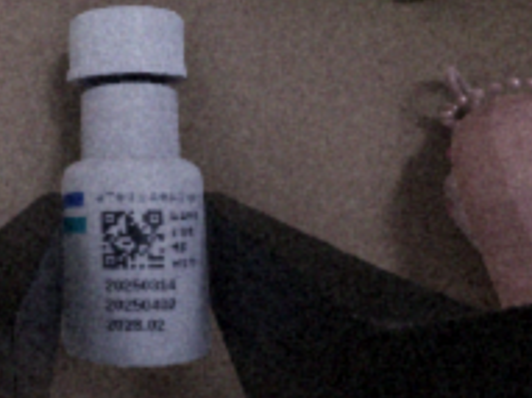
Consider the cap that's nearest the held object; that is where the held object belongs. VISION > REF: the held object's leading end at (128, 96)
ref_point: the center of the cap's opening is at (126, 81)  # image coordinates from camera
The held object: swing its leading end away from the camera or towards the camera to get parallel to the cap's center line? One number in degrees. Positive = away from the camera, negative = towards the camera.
-9
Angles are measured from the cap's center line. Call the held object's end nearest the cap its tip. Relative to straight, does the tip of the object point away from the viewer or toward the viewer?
away
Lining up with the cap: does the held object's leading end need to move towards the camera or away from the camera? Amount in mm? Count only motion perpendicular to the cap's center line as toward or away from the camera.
Can't tell exactly from this view: somewhere between 2.0 mm towards and 17.0 mm away. I'd look again from closer, or from another side.
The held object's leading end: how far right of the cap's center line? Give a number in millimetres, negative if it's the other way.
0.4
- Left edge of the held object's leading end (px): (81, 97)
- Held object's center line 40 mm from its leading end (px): (135, 304)
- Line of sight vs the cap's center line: 82 deg
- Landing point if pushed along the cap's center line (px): (128, 78)
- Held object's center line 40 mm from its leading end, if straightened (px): (132, 298)
